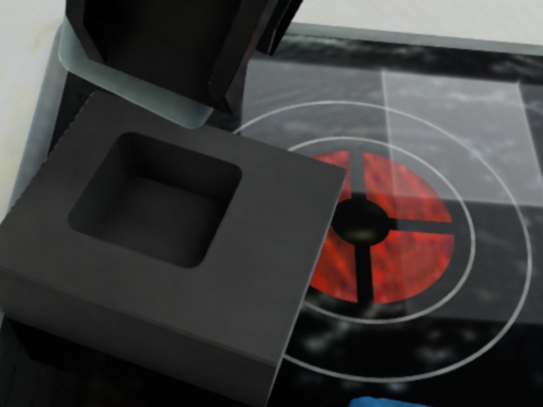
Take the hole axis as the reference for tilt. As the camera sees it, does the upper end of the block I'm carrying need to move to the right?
No
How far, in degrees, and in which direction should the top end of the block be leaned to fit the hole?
18° to the left
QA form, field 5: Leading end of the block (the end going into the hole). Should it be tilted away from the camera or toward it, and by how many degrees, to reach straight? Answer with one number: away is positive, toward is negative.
12°
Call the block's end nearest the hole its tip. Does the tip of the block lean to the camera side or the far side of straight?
It leans to the camera side, by 12°.
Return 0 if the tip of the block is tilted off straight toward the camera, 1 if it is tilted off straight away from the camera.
0
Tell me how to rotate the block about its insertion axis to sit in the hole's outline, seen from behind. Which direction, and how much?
Clockwise, 2 degrees
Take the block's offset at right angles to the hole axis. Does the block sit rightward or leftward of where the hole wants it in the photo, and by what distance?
Rightward, 1 mm
